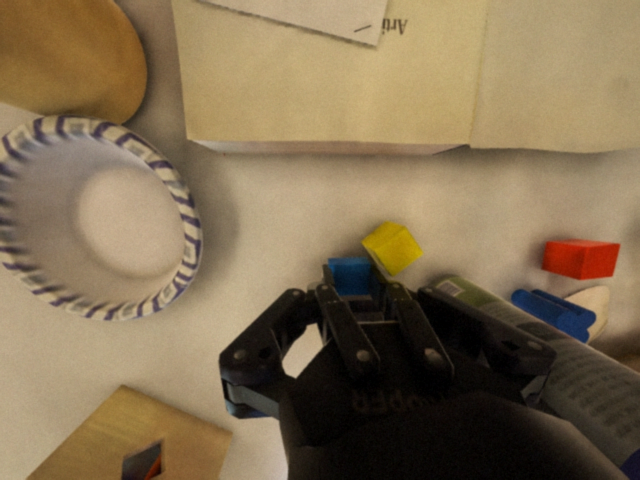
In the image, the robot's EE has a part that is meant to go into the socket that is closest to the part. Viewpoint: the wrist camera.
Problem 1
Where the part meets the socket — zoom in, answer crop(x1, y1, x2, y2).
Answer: crop(290, 200, 430, 340)
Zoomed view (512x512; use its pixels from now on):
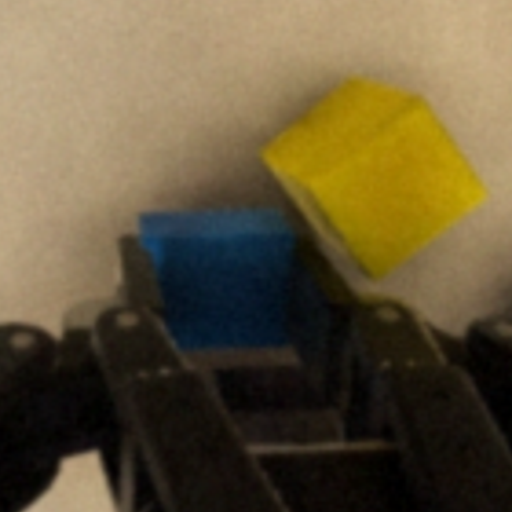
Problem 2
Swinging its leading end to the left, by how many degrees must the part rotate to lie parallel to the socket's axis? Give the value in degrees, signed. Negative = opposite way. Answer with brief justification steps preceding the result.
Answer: Leading end at (211, 332)
20 mm back along its center line: (212, 258)
If it were straight, that would be at (211, 256)
The difference has a component of 1.0 px to the right
At about 4.22 px/mm, that's 1.0 / 4.22 = 0.2 mm
Its back end leans asin(0.2 / 20) = 1° that way, so its leading end points to the left
Answer: -1
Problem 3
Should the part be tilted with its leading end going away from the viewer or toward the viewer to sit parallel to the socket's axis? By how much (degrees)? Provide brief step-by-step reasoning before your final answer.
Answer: If it were straight, the part would be seen about 63° from end-on
It's seen about 59° from end-on
Its back end leans 63 - 59 = 4° toward the viewer, so its leading end points away from the viewer
Answer: toward, 4°
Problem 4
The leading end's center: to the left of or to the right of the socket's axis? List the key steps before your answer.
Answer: Leading end at (211, 332), socket at (298, 386)
Gap along the axis ≈ 11.5 mm
Pushed straight in, it lands at (211, 375)
Its miss has a component of 87.4 px to the left
Scale that way ≈ 4.17 px/mm
Offset = 87.4 / 4.17 = 21.0 mm
Answer: left
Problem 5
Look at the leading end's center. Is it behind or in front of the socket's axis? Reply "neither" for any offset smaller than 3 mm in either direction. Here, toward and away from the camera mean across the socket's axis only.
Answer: neither
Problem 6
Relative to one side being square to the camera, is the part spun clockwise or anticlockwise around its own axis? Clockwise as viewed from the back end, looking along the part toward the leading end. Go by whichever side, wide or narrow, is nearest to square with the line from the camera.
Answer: anticlockwise
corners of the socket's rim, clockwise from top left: (212, 368), (361, 362), (393, 406), (226, 413)
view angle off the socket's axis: 59°
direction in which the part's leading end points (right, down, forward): [0.03, 0.96, 0.28]
